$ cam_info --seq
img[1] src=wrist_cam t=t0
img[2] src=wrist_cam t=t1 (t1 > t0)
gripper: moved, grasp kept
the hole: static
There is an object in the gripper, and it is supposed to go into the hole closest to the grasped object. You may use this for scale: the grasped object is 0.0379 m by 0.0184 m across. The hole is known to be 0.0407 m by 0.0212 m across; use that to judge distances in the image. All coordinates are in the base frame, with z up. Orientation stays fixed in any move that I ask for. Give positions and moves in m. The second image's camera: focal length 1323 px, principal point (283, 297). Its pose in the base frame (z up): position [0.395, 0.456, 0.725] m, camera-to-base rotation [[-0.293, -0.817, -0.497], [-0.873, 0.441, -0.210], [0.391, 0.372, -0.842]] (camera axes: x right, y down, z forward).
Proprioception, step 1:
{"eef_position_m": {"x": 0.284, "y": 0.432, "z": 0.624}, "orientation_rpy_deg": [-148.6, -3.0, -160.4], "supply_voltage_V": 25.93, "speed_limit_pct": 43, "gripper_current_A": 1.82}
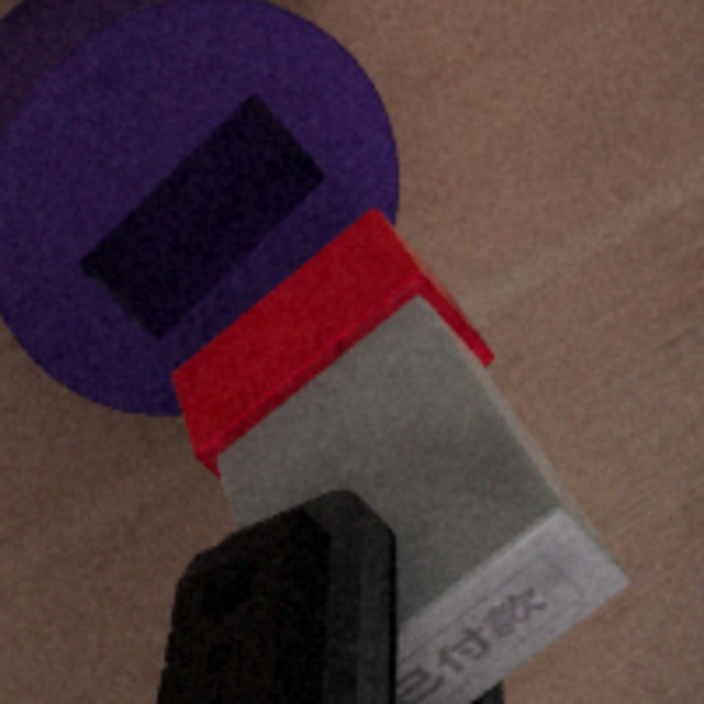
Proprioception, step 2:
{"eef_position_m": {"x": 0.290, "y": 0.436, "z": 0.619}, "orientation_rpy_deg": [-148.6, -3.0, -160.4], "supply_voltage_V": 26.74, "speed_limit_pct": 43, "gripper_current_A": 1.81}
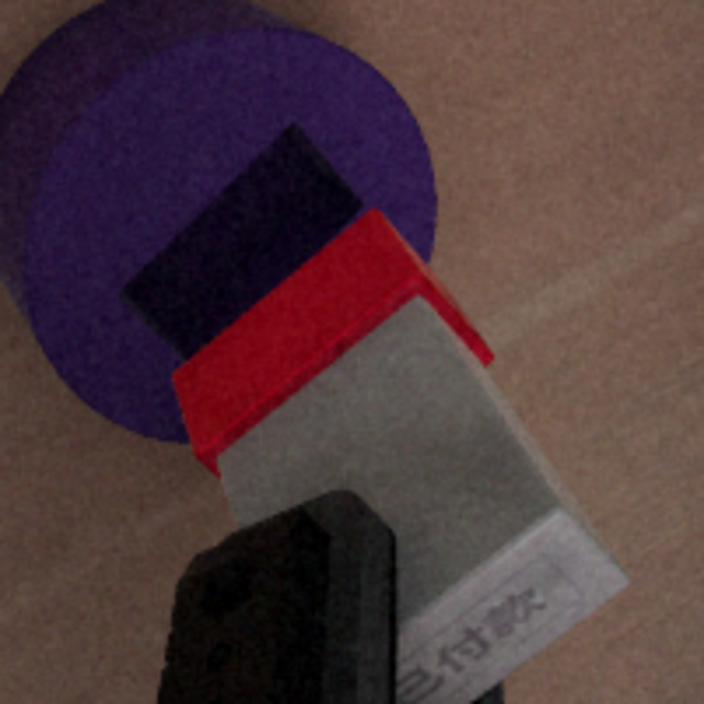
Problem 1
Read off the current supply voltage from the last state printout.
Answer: 26.74 V
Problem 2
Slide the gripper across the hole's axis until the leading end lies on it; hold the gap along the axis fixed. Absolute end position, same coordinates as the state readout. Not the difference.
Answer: {"x": 0.288, "y": 0.433, "z": 0.619}
